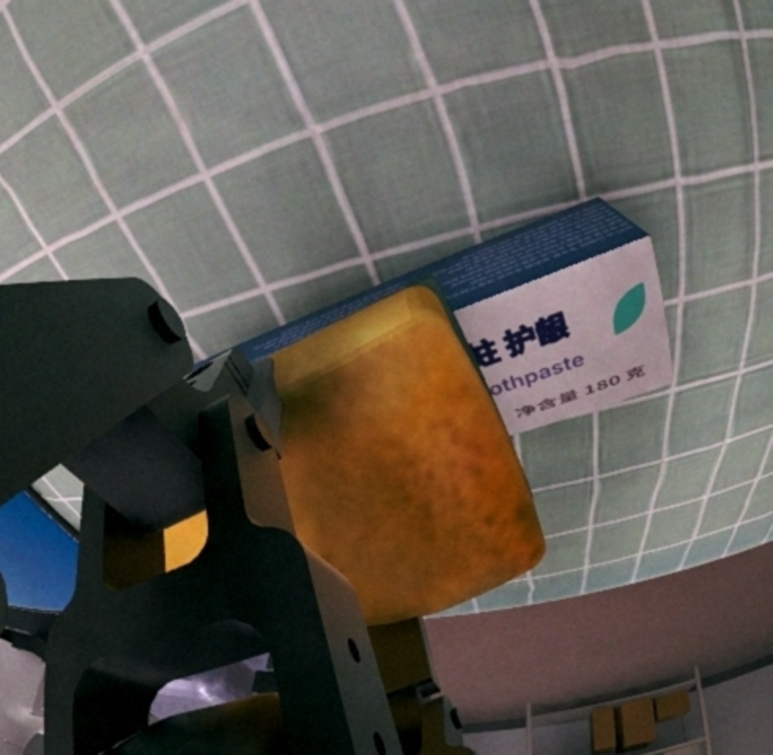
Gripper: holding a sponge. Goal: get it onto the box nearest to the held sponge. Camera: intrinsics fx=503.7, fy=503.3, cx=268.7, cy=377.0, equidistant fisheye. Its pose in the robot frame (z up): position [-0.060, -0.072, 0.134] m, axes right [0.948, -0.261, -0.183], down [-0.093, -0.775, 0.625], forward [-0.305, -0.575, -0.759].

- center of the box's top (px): (328, 432)
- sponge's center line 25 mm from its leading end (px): (298, 526)
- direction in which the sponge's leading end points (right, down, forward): [0.25, -0.41, 0.88]
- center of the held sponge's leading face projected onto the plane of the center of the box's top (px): (327, 399)
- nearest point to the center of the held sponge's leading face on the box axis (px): (318, 498)
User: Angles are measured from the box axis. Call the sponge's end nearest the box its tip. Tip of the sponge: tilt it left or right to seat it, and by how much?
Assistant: Left by 5°
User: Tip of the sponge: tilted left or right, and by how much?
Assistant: Right by 5°
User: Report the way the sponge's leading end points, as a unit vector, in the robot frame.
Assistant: [0.01, -0.25, -0.97]
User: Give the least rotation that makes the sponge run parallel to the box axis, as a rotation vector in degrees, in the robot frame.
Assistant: [15, 1, 0]
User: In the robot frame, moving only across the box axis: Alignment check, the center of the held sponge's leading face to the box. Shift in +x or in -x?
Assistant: -x
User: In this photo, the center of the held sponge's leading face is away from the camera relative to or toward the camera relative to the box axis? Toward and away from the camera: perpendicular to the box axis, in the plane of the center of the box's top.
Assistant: toward
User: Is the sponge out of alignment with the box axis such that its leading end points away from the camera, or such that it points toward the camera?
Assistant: away
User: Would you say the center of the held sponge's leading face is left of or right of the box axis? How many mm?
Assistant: left, 1.6 mm
